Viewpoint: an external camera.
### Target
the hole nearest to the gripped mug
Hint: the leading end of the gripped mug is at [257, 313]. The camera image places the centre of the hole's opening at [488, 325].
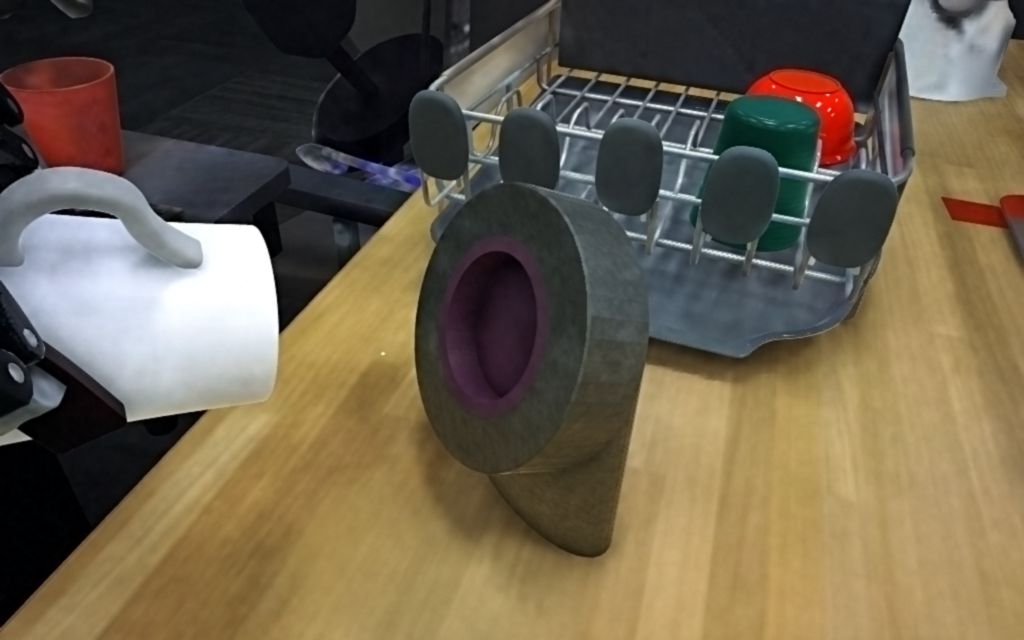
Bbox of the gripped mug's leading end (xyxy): [238, 225, 279, 401]
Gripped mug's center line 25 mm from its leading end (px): [182, 318]
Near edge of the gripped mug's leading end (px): [279, 318]
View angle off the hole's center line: 54.1 deg
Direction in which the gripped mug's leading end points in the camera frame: [0.85, -0.07, 0.52]
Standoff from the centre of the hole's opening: 97 mm
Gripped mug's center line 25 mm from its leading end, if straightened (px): [183, 306]
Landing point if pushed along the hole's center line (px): [476, 334]
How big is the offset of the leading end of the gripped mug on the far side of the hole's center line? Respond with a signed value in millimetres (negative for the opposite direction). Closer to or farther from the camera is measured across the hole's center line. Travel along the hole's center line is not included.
8
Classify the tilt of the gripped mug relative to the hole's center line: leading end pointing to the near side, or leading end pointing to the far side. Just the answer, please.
Near side
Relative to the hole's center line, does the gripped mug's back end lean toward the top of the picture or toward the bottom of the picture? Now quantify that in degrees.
9.2 deg down
